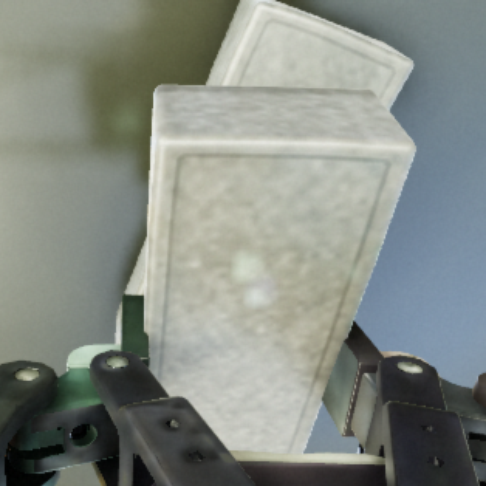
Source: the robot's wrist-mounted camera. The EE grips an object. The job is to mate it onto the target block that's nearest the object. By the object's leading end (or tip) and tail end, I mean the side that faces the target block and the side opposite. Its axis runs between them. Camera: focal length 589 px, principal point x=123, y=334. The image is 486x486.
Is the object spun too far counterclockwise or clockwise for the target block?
Counterclockwise
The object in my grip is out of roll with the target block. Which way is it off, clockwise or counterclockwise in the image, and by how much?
Counterclockwise, by 17°.
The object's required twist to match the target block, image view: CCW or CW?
CW
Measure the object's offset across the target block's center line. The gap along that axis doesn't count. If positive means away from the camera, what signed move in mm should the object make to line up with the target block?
-5.3 mm
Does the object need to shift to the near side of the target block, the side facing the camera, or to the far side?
near
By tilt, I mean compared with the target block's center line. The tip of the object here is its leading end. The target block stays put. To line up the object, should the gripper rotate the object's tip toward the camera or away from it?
Rotate the tip 7° away from the camera.
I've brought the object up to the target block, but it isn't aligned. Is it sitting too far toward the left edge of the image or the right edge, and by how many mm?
The left edge, 9.1 mm
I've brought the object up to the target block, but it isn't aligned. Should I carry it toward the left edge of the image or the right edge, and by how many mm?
The right edge, 9.1 mm
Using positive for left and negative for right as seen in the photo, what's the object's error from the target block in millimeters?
+9.1 mm
